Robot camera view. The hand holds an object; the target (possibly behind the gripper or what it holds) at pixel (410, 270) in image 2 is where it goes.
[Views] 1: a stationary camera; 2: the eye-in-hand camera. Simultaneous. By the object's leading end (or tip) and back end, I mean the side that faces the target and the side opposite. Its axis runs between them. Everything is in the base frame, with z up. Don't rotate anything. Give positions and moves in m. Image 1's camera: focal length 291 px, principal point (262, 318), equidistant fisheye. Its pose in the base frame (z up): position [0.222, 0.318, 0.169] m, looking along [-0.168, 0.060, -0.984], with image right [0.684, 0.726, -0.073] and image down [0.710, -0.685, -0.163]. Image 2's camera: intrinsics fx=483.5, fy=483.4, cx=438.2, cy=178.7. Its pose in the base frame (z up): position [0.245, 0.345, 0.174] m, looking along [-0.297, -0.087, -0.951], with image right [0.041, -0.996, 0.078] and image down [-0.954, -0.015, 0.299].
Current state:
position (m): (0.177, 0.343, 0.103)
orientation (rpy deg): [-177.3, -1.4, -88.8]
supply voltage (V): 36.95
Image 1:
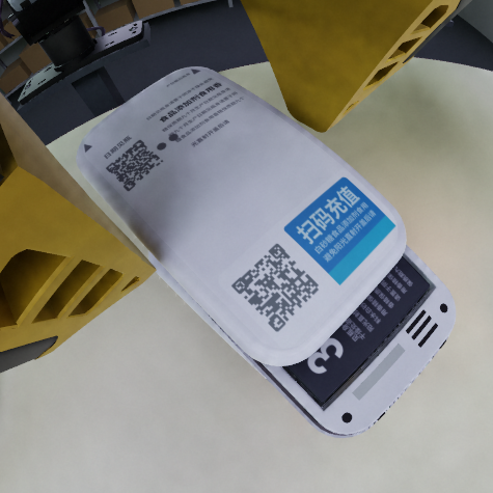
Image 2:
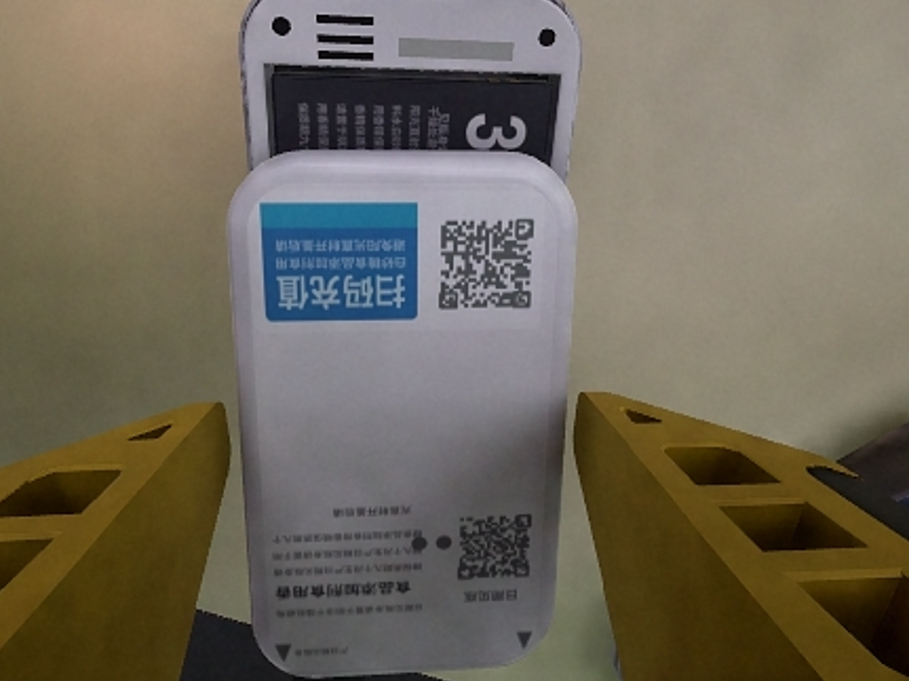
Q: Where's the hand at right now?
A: (0.177, 0.343, 0.103)
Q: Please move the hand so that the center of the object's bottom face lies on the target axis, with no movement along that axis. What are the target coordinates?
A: (0.205, 0.343, 0.103)
